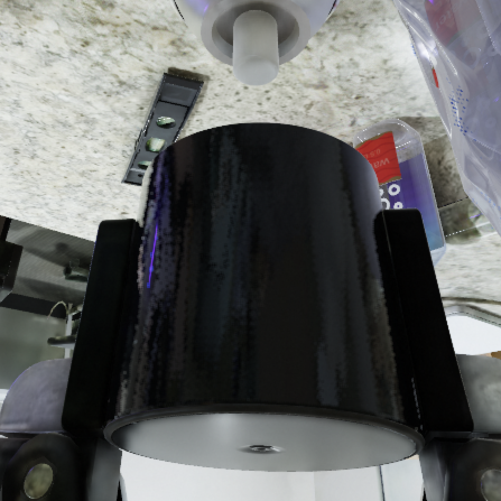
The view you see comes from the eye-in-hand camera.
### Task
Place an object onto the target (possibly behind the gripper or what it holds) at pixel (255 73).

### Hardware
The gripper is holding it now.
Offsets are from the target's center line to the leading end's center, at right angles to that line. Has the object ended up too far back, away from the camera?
Yes
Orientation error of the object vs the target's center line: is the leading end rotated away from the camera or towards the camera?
away
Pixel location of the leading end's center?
(258, 197)
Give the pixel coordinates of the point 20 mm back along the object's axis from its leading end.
(259, 283)
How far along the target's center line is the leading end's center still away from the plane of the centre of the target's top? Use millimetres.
33.2 mm
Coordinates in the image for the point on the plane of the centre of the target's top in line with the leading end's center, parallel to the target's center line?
(257, 81)
